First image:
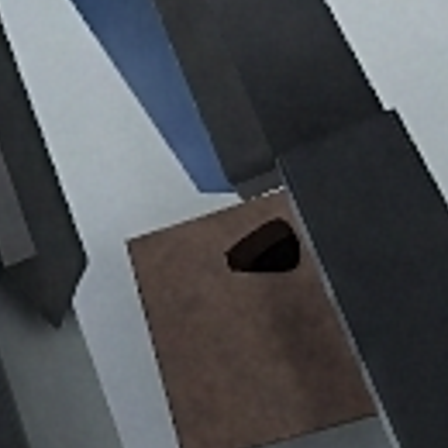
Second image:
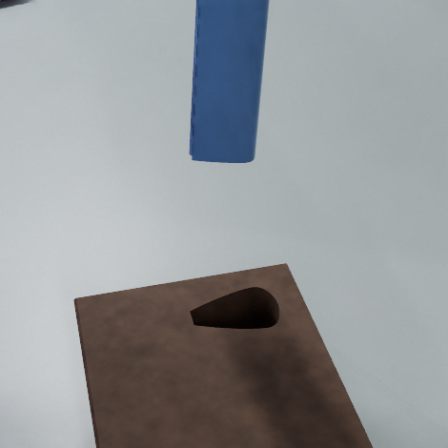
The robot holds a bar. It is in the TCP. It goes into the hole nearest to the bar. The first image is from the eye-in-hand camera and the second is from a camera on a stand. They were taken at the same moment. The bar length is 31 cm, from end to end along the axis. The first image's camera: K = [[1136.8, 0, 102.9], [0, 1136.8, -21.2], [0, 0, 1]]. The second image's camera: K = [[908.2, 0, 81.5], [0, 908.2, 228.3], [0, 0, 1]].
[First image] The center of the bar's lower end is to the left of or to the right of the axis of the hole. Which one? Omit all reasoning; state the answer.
Left

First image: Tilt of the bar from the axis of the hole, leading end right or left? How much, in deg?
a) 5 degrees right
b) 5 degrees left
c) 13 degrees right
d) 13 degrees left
b

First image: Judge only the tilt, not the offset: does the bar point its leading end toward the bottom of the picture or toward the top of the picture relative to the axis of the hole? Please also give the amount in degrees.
Down, 4 degrees

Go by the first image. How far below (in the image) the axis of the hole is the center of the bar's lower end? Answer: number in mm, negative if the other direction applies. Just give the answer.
-12.7

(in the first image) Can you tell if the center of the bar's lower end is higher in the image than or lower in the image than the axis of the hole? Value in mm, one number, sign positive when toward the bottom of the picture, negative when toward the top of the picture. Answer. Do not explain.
-12.7
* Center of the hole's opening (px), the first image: [262, 250]
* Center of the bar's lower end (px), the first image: [225, 178]
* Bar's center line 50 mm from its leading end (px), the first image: [190, 114]
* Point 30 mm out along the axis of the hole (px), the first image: [237, 237]
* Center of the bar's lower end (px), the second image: [222, 154]
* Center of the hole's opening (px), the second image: [235, 311]
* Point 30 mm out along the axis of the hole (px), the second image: [231, 190]
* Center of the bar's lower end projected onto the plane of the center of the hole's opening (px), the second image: [226, 271]
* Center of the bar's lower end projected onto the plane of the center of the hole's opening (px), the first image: [252, 197]
